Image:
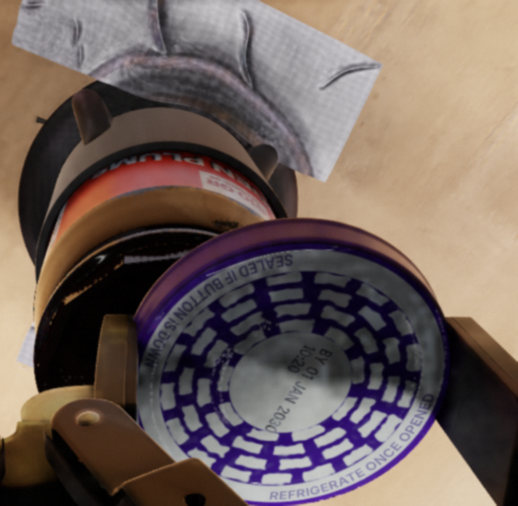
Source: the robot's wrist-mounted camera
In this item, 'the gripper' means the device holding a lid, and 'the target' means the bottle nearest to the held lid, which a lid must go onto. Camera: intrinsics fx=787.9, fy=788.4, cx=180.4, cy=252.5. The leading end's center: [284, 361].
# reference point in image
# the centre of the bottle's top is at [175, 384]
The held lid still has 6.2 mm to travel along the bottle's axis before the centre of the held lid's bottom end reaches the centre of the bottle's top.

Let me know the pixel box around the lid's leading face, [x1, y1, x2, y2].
[124, 216, 442, 482]
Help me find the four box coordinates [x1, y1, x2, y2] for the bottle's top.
[39, 257, 309, 497]
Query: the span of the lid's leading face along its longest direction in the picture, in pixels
322 px
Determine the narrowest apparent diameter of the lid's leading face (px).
261 px
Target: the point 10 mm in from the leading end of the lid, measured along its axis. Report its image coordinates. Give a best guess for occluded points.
[292, 390]
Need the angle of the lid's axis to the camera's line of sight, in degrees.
37 deg
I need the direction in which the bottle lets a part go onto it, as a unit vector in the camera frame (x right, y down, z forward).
[-0.04, -0.34, 0.94]
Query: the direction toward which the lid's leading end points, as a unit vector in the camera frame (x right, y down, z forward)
[-0.06, -0.46, 0.89]
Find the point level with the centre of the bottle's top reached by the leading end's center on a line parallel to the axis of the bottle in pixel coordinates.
[279, 348]
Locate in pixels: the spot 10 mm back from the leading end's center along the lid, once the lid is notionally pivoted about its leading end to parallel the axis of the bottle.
[292, 385]
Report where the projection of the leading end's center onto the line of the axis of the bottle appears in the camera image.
[177, 398]
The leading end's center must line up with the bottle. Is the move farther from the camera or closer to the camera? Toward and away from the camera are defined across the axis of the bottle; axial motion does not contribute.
Farther
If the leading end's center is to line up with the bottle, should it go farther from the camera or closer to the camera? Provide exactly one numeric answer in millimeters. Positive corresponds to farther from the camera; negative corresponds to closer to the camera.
3.5
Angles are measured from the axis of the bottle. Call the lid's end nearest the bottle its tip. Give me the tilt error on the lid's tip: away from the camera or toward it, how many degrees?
Toward the camera, 7°
